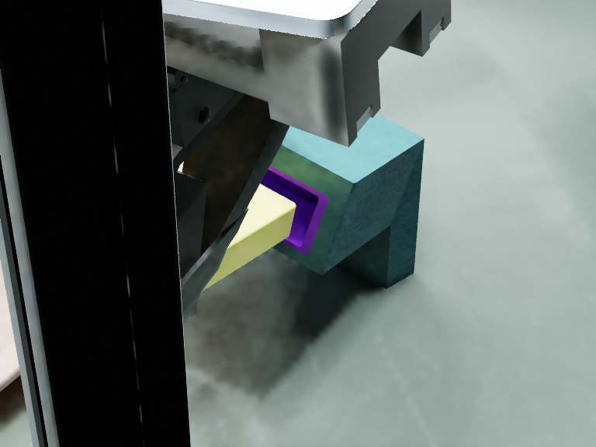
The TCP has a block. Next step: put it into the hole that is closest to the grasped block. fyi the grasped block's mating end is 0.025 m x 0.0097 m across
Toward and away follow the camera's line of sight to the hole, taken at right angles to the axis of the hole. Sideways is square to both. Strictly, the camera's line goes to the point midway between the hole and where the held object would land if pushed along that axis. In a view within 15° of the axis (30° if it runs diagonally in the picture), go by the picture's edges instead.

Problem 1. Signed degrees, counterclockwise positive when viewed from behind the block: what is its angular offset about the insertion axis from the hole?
+3
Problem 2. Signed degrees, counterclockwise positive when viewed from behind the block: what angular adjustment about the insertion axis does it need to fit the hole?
-3
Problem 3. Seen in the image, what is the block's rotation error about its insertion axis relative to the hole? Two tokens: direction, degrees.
anticlockwise 3
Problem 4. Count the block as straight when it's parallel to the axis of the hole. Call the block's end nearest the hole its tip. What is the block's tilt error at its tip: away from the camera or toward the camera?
The tip is off by 8° toward the camera.
